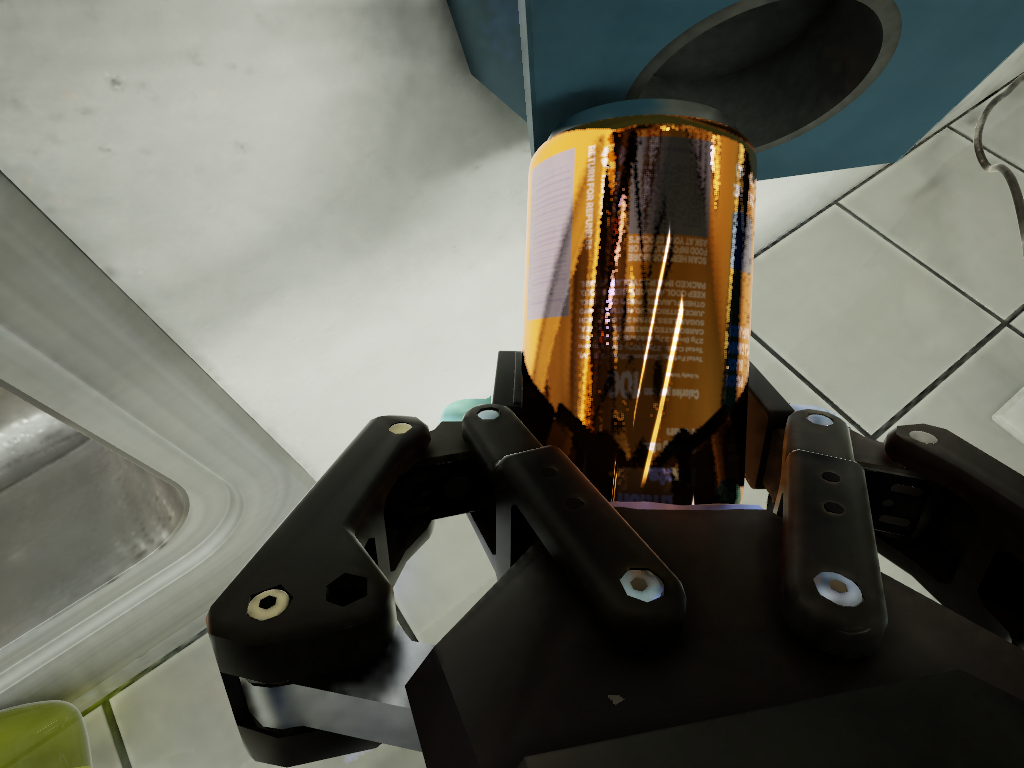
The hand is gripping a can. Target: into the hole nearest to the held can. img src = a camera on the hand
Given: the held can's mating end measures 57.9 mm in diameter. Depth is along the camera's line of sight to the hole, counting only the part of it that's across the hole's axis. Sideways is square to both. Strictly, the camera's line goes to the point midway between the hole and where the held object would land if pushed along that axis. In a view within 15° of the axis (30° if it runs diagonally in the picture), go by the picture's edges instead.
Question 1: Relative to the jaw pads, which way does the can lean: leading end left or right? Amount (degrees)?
right, 1 degree
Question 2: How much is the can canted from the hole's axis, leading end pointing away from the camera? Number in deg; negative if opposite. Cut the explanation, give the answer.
-7
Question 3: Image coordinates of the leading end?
(639, 141)
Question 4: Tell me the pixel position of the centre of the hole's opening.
(749, 92)
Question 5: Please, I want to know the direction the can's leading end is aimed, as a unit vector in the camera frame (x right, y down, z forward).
[0.03, -1.00, -0.01]
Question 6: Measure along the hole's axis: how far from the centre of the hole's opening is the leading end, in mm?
7.5 mm
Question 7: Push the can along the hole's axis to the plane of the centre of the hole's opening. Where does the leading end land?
(635, 116)
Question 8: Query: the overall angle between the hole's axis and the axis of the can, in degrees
14 degrees
